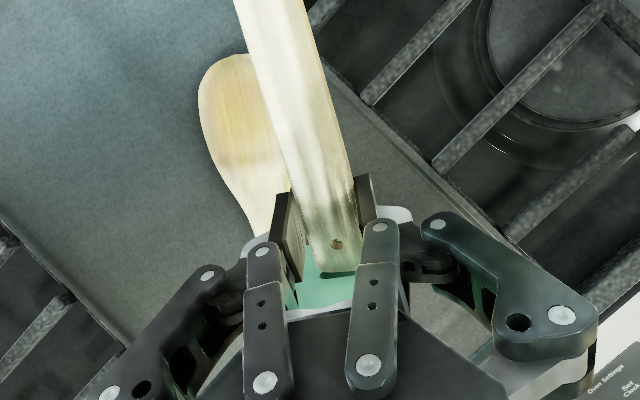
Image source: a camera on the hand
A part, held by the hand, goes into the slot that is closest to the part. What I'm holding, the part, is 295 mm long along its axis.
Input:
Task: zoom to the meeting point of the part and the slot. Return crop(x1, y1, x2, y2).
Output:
crop(240, 50, 510, 320)
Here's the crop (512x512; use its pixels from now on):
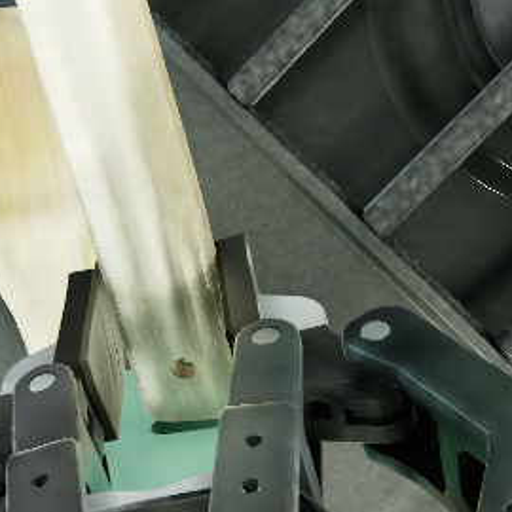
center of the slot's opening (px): (202, 420)
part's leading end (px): (198, 412)
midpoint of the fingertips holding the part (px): (165, 284)
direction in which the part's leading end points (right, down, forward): [0.24, 0.76, 0.61]
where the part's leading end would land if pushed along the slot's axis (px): (200, 417)
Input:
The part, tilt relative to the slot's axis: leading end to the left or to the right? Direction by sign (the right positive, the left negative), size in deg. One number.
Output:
-0.8
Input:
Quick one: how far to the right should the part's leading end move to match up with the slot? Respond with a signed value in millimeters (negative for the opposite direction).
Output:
0
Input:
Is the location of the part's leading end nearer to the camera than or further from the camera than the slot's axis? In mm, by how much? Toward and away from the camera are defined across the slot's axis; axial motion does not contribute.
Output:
further, 2 mm
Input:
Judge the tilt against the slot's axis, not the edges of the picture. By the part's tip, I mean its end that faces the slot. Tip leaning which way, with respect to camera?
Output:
Away from the camera.
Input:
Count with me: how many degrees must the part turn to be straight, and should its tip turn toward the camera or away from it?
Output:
13.8 degrees, toward the camera.
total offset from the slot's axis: 2 mm
